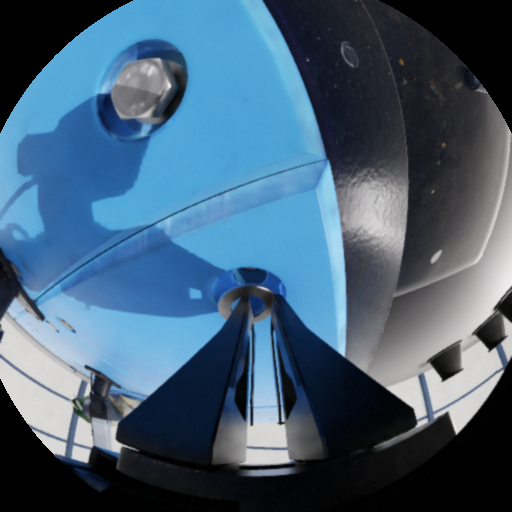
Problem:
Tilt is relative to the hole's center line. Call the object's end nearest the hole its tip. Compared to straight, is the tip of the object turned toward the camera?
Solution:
No

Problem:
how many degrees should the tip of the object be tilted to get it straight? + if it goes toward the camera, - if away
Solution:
+4°

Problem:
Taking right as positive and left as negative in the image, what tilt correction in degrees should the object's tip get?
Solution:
9°

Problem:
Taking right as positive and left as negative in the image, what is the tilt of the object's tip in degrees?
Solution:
-9°
